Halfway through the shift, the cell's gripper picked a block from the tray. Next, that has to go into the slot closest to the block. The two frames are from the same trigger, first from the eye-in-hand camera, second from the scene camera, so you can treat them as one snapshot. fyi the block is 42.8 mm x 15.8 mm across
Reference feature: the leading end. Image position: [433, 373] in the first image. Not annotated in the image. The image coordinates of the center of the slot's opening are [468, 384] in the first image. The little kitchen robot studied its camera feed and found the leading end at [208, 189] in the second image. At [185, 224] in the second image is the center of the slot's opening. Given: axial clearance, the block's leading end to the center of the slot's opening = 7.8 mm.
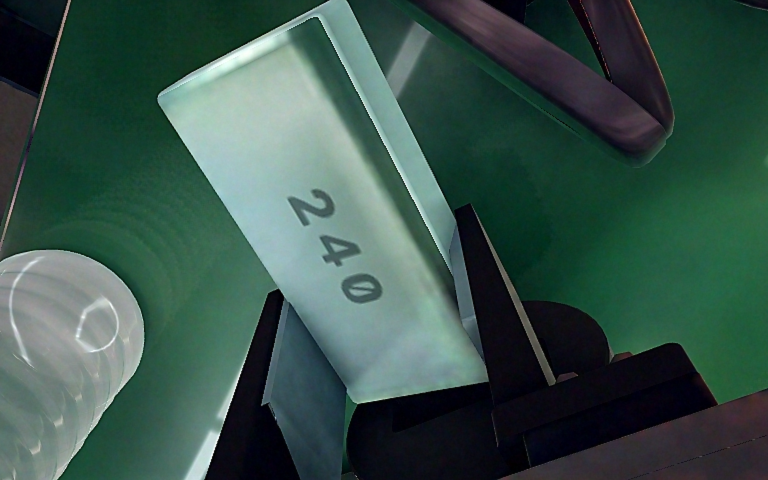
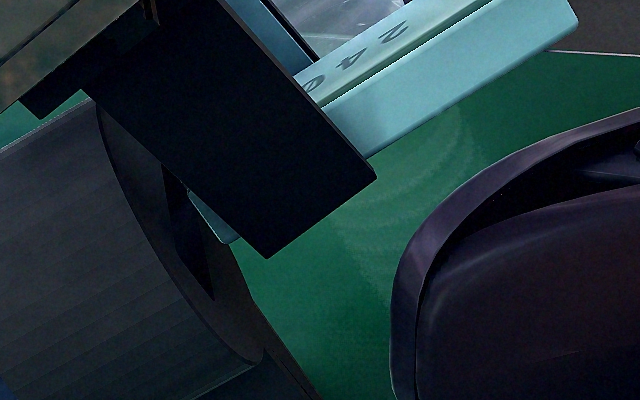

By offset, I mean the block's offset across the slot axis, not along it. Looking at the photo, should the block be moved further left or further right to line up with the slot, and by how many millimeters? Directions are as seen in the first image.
Further right, 6.4 mm

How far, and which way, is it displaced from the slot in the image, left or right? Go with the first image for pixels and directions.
6.4 mm left

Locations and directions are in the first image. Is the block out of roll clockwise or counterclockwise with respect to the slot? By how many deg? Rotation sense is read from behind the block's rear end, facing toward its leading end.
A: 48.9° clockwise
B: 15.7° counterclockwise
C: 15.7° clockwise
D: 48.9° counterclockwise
C

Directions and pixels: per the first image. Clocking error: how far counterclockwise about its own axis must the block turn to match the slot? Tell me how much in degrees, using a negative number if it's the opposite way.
+15.7

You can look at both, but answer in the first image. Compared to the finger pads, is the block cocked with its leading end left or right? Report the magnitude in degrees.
Left, 0.7°

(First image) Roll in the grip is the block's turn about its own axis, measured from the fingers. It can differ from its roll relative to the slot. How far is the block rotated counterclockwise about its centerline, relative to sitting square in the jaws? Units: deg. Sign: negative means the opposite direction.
-15.4

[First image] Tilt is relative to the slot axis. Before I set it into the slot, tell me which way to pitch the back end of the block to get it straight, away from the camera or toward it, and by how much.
Away from the camera by 3.7°

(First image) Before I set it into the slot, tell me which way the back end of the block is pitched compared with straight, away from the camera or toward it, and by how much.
Toward the camera by 3.7°
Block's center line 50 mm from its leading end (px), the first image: [339, 209]
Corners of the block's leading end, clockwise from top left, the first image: [371, 366], [516, 337], [508, 381], [353, 407]
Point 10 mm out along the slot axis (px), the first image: [451, 354]
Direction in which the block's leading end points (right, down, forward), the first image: [0.45, 0.81, 0.38]
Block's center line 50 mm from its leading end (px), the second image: [391, 75]
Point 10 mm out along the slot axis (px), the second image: [223, 203]
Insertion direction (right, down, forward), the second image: [-0.87, 0.49, 0.10]
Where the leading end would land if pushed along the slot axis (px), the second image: [180, 206]
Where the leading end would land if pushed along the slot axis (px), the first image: [446, 396]
